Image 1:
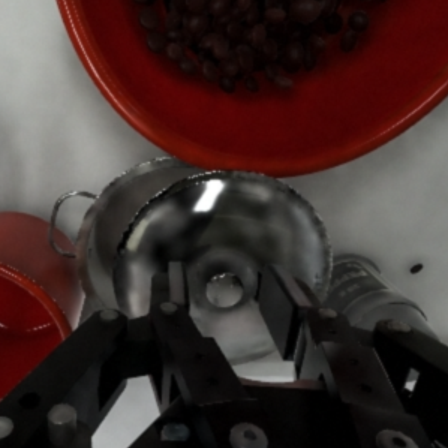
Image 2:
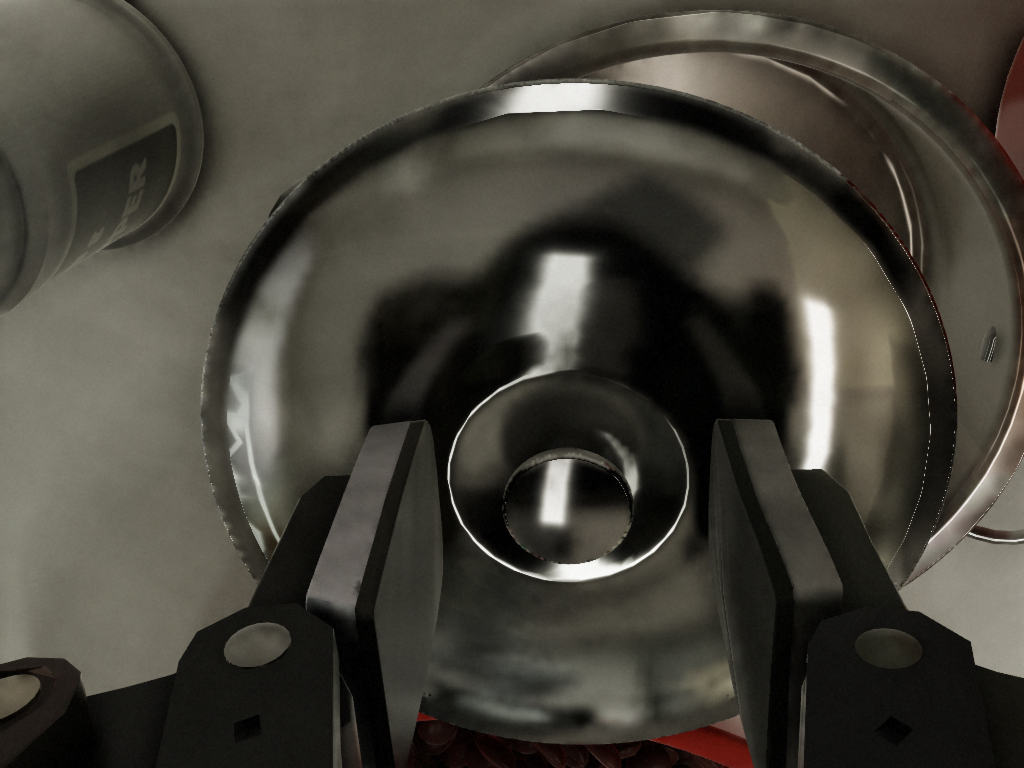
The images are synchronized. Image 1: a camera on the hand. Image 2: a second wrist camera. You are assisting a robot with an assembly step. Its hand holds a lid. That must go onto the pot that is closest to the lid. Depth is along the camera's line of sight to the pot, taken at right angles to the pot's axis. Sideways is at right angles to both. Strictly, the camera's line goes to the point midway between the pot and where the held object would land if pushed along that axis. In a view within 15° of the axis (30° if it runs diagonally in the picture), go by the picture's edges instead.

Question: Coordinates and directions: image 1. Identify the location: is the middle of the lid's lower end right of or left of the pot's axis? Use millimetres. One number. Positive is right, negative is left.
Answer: 15.5

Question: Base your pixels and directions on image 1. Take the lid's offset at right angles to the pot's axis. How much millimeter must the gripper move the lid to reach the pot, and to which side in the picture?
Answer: 15.5 mm to the left
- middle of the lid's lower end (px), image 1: (220, 278)
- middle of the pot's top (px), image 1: (178, 260)
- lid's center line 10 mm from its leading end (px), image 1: (224, 289)
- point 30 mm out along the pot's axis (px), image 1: (184, 288)
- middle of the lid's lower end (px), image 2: (569, 460)
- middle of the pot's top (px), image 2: (689, 376)
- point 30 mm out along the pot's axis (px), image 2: (705, 487)
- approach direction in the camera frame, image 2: [0.09, -0.44, 0.90]
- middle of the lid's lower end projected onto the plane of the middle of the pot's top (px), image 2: (575, 384)
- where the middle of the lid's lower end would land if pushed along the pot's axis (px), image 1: (211, 259)

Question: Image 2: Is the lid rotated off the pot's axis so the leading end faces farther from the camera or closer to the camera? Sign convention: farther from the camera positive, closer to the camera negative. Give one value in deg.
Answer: 0.4

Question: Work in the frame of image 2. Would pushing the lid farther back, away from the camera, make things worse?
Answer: Yes

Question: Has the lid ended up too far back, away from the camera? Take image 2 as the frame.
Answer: Yes
